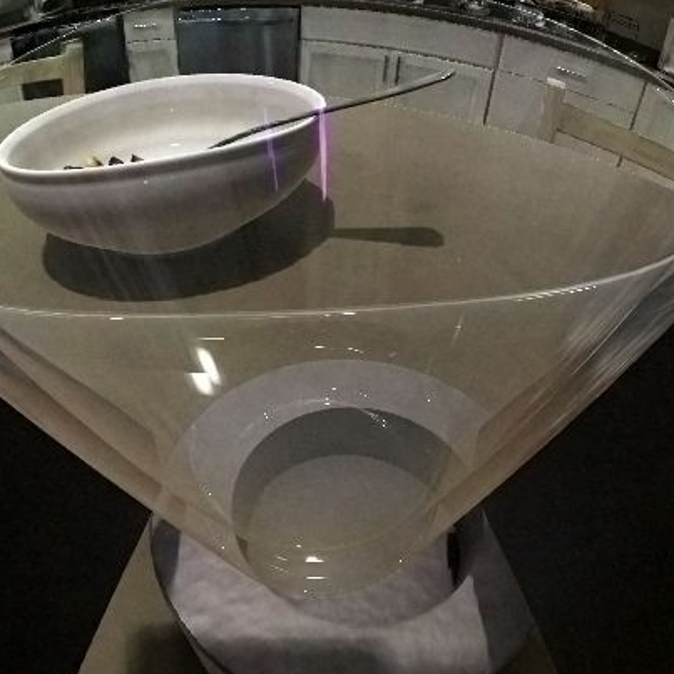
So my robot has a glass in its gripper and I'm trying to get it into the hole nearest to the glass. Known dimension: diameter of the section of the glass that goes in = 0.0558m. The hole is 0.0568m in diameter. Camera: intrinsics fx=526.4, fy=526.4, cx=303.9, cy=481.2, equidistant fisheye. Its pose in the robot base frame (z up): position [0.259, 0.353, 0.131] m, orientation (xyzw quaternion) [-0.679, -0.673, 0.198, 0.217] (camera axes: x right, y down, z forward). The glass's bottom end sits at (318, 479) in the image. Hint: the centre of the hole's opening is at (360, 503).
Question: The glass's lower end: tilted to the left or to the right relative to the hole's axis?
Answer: right
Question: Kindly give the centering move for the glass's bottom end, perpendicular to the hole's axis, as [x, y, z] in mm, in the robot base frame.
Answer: [0.1, 9.7, 0.0]
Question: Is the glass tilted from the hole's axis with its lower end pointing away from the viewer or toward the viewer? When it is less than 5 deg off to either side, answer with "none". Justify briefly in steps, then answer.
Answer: If it were straight, the glass would be seen about 34° from end-on
It's seen about 27° from end-on
Its top leans 34 - 27 = 7° toward the viewer, so its lower end points away from the viewer
Answer: away
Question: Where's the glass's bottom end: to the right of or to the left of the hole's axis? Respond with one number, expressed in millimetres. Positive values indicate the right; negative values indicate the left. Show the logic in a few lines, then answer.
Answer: Lower end at (318, 479), hole at (360, 503)
Gap along the axis ≈ 9.0 mm
Pushed straight in, it lands at (316, 502)
Its miss has a component of 43.6 px to the left
Scale that way ≈ 4.54 px/mm
Offset = 43.6 / 4.54 = 9.6 mm
Answer: -9.6
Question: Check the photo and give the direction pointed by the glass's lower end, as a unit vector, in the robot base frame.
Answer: [-0.12, 0.07, -0.99]
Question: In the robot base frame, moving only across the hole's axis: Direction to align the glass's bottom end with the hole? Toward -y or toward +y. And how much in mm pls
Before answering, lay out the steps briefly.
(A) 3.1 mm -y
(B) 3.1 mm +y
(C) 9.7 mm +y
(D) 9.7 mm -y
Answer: Move to the right ≈ 9.6 mm, along [0.17, 0.98, 0.00]
Move away from the viewer ≈ 1.6 mm, along [-0.98, 0.17, 0.00]
y: 9.6 × 0.98 + 1.6 × 0.17 = 9.7 mm
Answer: C
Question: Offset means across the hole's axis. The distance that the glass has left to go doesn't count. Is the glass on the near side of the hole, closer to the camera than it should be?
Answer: Yes
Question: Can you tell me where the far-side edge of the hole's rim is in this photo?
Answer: (371, 408)
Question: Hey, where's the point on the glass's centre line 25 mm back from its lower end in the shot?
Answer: (315, 410)
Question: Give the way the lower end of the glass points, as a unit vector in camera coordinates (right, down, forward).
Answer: [0.04, 0.45, 0.89]
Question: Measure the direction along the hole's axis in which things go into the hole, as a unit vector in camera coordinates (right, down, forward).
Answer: [-0.02, 0.56, 0.83]
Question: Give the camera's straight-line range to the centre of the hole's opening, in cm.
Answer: 11.7 cm
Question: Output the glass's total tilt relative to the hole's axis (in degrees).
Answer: 8
